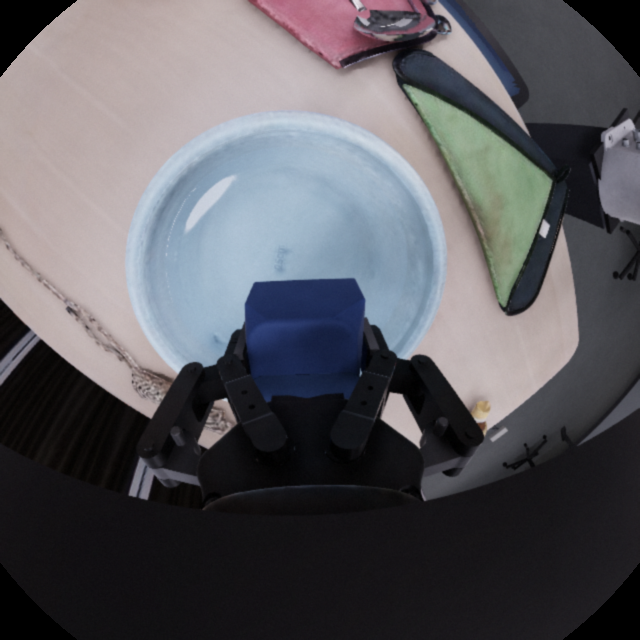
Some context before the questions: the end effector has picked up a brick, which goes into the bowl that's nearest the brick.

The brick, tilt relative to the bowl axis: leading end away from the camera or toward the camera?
Away
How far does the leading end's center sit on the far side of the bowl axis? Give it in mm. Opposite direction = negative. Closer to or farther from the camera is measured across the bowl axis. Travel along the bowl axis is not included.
11.2
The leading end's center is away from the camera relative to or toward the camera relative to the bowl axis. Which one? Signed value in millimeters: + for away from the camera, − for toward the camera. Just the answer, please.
11.2
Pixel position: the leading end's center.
(306, 325)
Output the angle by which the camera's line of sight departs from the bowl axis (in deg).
25 degrees
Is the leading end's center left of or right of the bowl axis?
Right
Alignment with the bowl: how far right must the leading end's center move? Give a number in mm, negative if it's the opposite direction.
-12.3
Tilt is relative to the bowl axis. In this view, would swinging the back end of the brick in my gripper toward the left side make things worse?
Yes
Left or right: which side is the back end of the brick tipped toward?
Left
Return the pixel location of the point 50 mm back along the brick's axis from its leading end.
(307, 372)
